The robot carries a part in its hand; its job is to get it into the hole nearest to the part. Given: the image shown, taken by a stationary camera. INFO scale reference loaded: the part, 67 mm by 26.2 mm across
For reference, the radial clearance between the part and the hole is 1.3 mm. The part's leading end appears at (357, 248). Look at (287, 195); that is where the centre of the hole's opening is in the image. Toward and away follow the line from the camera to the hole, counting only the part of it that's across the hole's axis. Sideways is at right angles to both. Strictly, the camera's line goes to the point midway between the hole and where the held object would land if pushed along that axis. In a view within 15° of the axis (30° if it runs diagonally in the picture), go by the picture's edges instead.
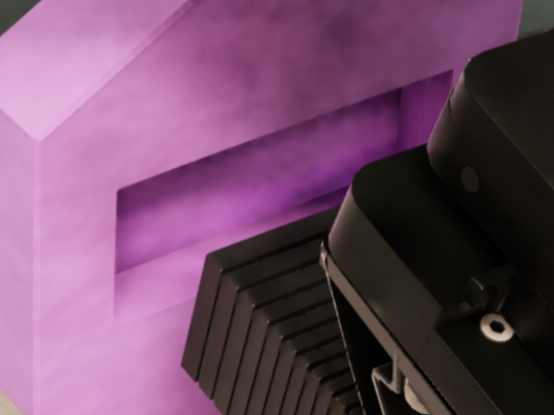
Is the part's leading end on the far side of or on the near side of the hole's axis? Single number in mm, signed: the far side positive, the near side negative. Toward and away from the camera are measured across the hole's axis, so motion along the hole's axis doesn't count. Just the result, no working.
2.9
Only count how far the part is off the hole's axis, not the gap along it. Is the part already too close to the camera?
No
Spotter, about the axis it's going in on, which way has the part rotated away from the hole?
Clockwise
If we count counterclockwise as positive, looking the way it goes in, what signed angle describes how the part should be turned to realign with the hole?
2.4°
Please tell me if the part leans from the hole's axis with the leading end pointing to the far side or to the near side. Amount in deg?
near side, 6.7°
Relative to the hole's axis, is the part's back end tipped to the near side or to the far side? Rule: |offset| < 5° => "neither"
far side
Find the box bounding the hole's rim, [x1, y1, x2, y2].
[112, 67, 453, 329]
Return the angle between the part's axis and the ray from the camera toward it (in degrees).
60.3°
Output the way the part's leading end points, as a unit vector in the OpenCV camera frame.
[-0.57, -0.62, 0.54]
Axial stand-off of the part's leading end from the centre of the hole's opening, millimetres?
16.3 mm
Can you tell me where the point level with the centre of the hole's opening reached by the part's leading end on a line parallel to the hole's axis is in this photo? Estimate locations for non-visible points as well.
(298, 199)
